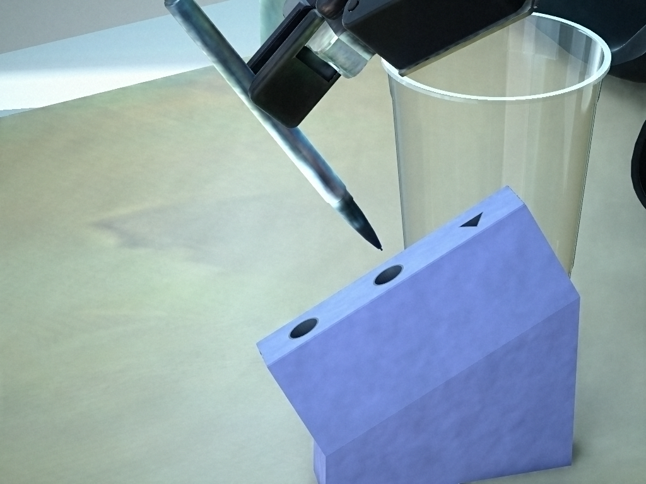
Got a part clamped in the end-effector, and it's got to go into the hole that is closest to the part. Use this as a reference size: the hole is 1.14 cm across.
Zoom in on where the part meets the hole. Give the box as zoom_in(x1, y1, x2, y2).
zoom_in(320, 140, 470, 290)
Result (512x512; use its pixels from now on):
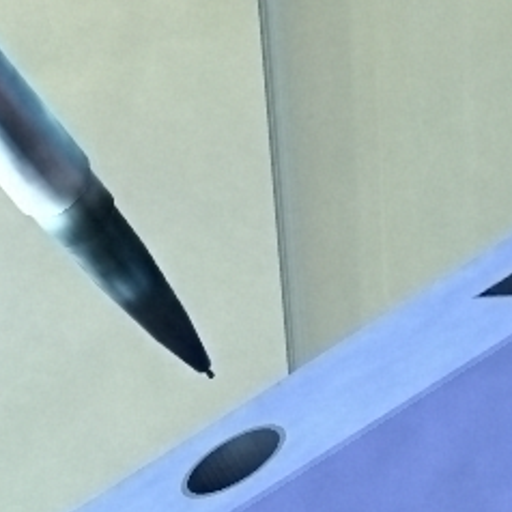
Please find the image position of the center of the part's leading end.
(211, 376)
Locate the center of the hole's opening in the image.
(233, 461)
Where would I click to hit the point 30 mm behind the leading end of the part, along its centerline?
(56, 185)
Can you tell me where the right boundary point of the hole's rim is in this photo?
(279, 432)
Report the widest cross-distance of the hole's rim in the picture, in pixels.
106 px
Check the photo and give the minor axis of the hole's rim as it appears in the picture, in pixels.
40 px
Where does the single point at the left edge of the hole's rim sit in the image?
(186, 490)
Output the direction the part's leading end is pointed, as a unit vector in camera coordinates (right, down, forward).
[0.54, 0.65, 0.54]
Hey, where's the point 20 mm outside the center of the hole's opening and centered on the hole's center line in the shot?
(138, 308)
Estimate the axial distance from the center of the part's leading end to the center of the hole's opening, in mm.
11 mm
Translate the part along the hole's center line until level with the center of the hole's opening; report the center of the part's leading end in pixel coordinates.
(261, 456)
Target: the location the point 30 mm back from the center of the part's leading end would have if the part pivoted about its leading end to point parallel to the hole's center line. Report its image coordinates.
(67, 143)
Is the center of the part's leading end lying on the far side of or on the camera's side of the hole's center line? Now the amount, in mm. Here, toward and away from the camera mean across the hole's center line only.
Camera's side, 3 mm
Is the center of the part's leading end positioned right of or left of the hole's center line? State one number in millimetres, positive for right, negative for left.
3
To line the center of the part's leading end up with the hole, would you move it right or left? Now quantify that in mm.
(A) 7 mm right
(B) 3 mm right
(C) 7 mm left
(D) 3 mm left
D
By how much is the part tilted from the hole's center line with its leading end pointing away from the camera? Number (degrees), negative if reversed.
13
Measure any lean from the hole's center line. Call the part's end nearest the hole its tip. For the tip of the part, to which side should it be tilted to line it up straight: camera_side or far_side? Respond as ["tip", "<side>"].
["tip", "camera_side"]
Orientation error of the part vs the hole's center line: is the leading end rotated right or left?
Right
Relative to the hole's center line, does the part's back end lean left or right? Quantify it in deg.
Left, 6°
